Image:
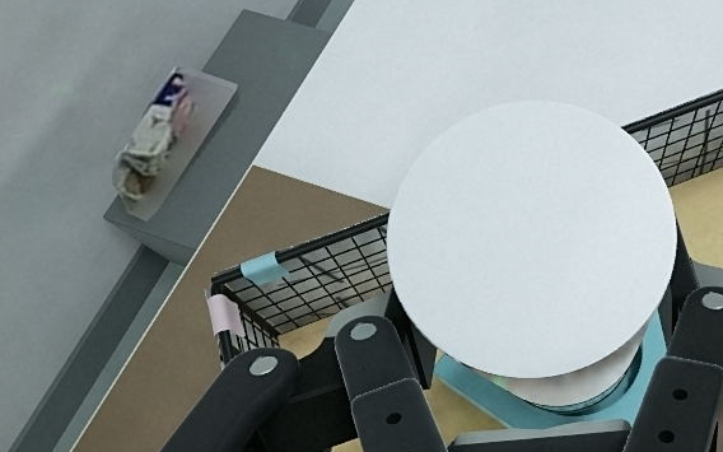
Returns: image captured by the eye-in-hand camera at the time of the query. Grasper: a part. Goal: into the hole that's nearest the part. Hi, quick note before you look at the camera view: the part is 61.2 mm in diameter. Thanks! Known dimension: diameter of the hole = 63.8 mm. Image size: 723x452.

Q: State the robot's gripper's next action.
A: Tilt the part's top 9° away from the camera, pivoting on its lower end. Move the part 4.0 mm right. Then guide it straight in.
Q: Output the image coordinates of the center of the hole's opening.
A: (574, 346)
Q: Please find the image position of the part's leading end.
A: (564, 343)
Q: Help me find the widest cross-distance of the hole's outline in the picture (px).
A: 138
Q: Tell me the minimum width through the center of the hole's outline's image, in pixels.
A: 133
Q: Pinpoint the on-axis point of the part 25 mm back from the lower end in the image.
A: (562, 336)
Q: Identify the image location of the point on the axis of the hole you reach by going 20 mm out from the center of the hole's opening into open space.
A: (571, 334)
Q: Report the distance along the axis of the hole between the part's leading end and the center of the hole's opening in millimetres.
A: 10.5 mm
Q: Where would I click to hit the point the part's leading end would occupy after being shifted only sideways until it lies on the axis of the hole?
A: (572, 340)
